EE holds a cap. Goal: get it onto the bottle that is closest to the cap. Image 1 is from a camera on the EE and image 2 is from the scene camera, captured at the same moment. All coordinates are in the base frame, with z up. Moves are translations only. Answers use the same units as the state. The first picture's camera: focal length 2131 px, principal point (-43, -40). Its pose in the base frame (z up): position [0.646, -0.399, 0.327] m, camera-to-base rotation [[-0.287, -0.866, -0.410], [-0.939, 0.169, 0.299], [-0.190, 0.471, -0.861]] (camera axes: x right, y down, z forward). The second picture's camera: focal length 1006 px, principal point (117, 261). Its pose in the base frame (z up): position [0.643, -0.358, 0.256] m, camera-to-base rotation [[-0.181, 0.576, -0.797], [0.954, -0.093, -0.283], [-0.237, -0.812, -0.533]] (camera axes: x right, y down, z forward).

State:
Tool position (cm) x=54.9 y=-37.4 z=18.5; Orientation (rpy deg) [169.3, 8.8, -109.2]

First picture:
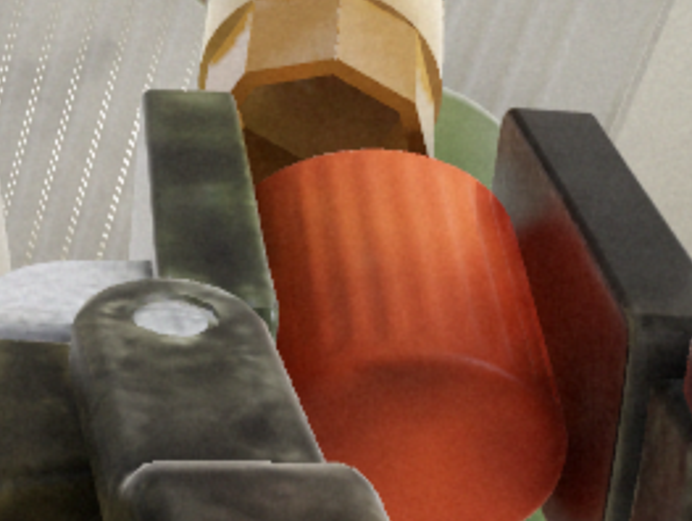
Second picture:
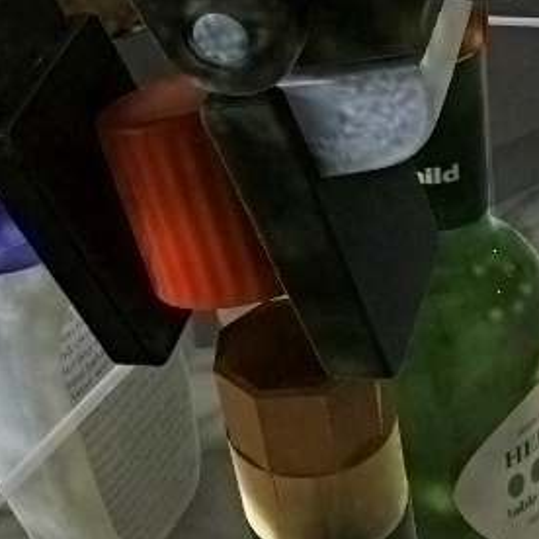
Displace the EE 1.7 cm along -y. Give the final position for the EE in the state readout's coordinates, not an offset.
x=54.9 y=-39.1 z=18.5
